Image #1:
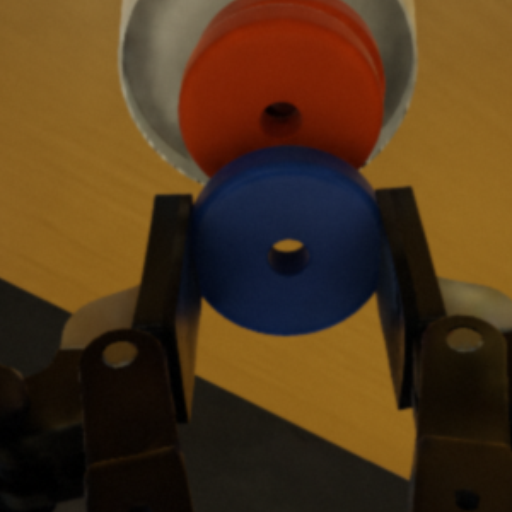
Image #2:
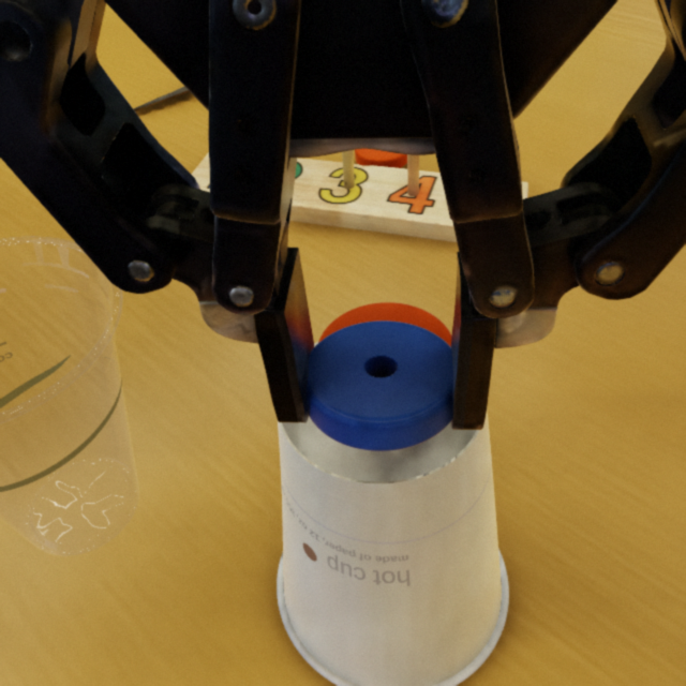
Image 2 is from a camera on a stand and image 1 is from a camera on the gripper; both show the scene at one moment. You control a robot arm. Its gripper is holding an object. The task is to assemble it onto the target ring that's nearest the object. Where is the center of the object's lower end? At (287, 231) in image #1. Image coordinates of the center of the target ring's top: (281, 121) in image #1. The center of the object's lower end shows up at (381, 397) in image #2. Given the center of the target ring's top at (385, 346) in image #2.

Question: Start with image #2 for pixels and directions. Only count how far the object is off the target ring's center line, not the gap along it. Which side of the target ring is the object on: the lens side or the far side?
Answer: the lens side

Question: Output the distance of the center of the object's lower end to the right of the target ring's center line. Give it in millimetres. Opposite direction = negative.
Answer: -1

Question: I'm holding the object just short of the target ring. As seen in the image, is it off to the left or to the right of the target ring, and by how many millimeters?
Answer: To the left, 1 mm

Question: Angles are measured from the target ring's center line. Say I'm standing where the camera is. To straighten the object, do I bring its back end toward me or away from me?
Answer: Toward

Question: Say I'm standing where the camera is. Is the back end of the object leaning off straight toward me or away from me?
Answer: Away
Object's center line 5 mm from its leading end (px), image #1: (287, 244)
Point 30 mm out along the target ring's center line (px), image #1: (285, 217)
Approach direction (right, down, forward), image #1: [-0.03, -0.61, 0.79]
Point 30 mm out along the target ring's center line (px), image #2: (380, 257)
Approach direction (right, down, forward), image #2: [0.07, 0.71, 0.70]
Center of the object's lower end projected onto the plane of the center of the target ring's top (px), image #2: (382, 408)
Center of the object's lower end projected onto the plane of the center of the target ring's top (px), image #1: (286, 218)

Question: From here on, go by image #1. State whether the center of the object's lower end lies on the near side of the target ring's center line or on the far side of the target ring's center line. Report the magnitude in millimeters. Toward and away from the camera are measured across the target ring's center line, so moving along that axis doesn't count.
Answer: Far side, 21 mm

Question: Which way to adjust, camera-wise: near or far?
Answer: Near.
